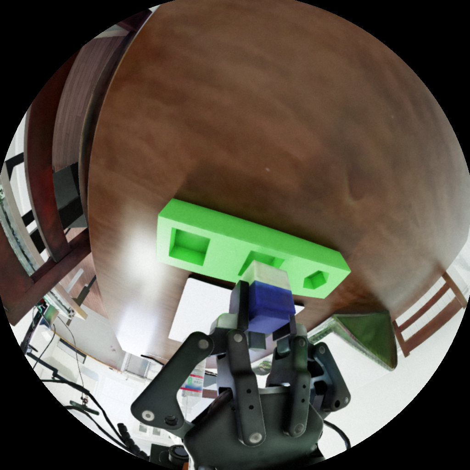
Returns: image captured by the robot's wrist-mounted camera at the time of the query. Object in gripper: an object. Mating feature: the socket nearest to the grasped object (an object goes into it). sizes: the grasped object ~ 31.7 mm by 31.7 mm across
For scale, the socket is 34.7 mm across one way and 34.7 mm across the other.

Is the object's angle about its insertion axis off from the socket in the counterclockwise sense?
No.
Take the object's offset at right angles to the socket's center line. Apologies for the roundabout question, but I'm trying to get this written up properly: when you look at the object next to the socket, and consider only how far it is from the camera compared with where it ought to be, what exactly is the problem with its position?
It's too close to the camera
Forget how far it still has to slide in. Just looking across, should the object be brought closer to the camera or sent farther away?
farther away
